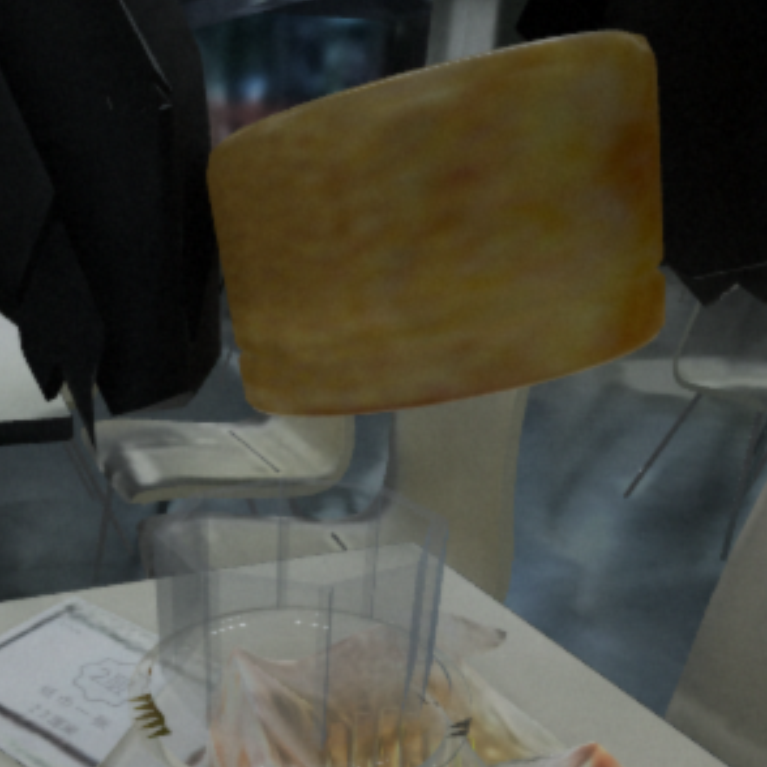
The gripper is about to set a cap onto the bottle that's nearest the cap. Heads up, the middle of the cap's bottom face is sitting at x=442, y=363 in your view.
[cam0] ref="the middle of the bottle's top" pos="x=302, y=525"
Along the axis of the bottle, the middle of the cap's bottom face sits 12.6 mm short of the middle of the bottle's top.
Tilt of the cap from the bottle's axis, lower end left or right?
right
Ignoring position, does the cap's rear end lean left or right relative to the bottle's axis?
left
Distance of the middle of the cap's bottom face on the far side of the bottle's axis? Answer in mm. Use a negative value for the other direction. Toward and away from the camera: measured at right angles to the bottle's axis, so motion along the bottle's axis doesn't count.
2.0
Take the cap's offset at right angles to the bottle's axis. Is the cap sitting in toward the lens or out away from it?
out
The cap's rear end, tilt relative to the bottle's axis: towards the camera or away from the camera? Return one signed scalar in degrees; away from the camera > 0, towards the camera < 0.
4
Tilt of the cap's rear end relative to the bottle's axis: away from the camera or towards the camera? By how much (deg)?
away, 4 degrees
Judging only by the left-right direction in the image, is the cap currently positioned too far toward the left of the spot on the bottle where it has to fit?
No
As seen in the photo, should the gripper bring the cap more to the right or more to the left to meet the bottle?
It should bring it more to the left.
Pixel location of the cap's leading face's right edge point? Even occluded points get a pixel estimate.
x=658, y=322
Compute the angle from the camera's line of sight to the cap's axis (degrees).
81 degrees
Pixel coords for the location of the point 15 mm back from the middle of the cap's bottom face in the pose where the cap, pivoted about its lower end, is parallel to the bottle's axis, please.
x=470, y=125
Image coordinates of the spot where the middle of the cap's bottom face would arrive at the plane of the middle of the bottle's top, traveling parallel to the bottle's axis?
x=423, y=523
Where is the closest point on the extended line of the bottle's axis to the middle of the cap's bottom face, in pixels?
x=308, y=364
